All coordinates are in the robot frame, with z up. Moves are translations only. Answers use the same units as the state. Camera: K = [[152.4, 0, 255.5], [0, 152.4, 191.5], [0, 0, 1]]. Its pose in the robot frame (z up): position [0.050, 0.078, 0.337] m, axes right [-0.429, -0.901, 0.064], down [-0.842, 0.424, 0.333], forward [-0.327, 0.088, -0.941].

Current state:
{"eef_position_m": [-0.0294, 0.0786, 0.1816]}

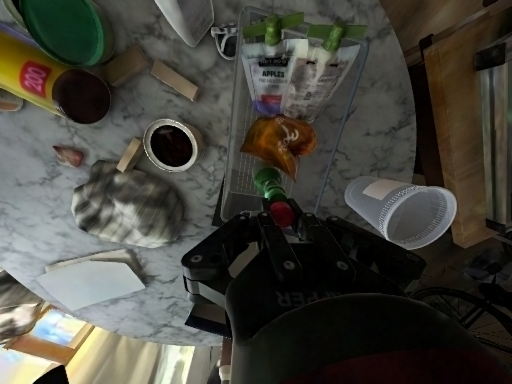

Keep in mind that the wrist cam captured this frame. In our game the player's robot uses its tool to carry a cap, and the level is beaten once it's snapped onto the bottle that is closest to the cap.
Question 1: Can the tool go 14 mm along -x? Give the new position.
[-0.0434, 0.0786, 0.1816]
